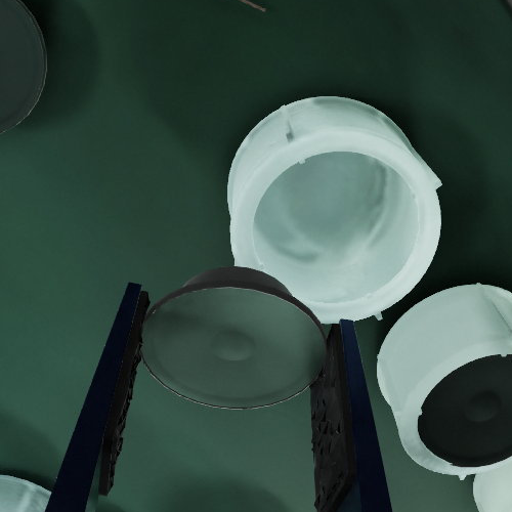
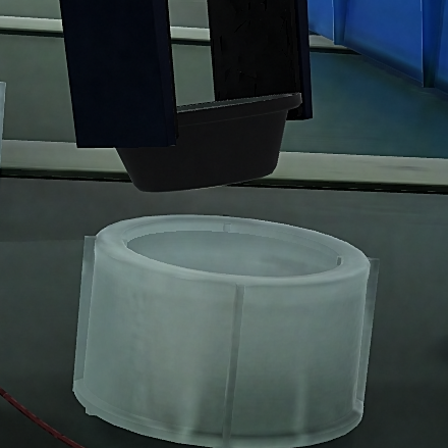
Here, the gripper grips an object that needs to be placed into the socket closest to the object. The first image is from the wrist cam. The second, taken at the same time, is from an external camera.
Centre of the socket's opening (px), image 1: (337, 233)
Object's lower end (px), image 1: (236, 305)
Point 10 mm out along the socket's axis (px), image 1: (342, 247)
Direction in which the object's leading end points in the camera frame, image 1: [0.04, -0.44, 0.90]
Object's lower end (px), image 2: (206, 186)
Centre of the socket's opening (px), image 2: (233, 246)
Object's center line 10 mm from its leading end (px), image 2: (201, 145)
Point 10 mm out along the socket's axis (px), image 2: (237, 203)
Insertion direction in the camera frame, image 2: [-0.10, 0.97, 0.22]
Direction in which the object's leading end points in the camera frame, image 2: [0.13, 0.99, 0.10]
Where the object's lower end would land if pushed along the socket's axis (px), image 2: (204, 210)
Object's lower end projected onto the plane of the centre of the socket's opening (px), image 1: (236, 295)

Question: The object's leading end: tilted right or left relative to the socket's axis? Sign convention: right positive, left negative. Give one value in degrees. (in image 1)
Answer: 3

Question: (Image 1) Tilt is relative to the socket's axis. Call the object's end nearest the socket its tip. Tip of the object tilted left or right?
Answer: Right

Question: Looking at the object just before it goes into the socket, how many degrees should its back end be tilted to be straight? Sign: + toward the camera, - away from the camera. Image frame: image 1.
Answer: +15°

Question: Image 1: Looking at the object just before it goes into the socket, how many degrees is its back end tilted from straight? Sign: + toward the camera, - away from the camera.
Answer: -15°

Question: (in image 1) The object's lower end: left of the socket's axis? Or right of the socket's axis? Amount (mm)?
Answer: 31.7 mm left

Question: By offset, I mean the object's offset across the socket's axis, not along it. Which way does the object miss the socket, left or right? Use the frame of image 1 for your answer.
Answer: left

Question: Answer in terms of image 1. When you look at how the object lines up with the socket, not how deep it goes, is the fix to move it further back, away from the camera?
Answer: No

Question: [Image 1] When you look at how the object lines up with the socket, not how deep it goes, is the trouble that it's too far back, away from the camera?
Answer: Yes
